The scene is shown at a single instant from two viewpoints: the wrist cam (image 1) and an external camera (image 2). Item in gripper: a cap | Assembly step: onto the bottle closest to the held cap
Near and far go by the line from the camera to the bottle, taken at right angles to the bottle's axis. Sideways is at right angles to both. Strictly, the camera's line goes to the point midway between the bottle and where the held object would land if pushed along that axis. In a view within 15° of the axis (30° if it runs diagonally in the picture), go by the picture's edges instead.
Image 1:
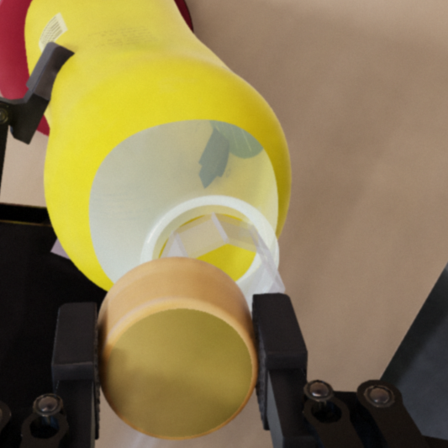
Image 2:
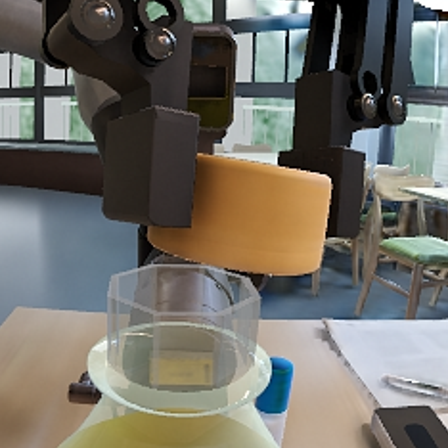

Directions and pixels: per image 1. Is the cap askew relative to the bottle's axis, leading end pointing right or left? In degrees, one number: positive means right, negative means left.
8
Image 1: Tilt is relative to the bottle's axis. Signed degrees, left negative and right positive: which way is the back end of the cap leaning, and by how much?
-8°
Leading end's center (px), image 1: (174, 325)
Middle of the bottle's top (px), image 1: (226, 294)
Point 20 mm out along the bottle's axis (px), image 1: (253, 347)
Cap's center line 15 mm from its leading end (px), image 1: (179, 369)
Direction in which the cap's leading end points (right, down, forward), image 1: [-0.04, -0.24, 0.97]
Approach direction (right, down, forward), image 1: [-0.18, -0.22, 0.96]
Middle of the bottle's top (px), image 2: (182, 286)
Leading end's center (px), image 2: (233, 251)
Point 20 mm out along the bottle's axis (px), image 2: (187, 164)
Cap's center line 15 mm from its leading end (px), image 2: (246, 169)
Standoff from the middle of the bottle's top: 3.8 mm
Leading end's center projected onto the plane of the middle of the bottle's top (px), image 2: (231, 271)
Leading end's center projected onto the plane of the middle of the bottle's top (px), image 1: (170, 315)
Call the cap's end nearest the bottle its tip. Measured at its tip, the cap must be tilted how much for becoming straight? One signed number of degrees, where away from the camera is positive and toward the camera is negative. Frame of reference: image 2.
+5°
